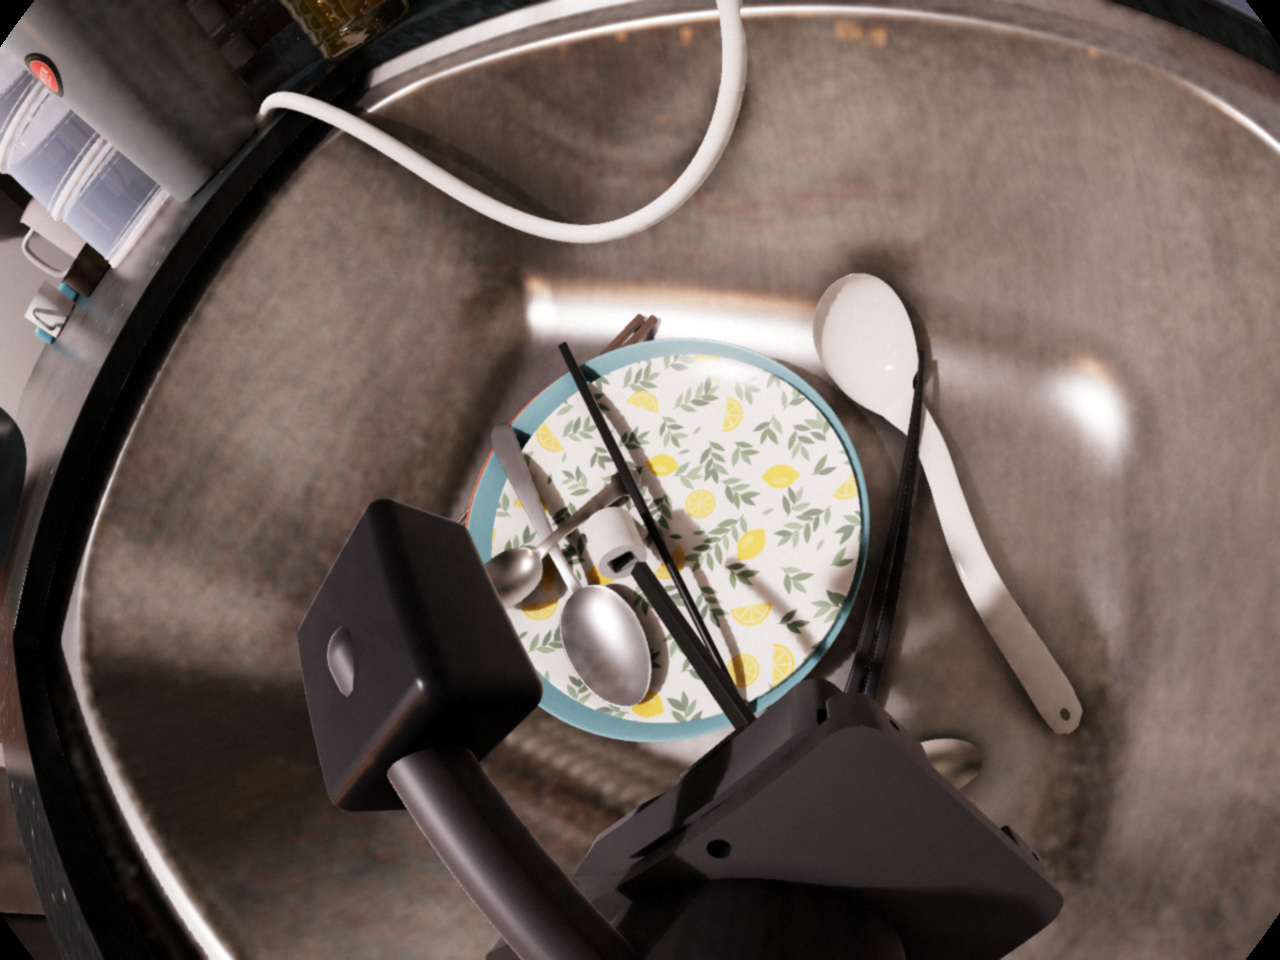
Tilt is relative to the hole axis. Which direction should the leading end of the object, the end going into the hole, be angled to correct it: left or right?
right

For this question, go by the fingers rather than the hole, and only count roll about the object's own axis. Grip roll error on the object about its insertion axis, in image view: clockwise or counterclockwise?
counterclockwise

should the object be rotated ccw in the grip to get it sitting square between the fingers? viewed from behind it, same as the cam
no

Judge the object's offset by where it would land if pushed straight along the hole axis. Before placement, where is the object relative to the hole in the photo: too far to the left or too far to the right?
It's too far to the right.

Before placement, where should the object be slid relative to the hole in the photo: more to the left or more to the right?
It should be slid more to the left.

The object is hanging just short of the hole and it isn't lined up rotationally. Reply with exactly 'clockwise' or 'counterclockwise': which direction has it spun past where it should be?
counterclockwise

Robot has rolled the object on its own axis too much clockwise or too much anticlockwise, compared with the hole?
anticlockwise

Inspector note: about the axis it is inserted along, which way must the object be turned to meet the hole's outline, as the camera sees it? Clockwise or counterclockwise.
clockwise

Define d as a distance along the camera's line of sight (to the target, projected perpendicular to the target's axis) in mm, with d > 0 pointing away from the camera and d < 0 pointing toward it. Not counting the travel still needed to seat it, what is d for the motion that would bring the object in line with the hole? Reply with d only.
9.7
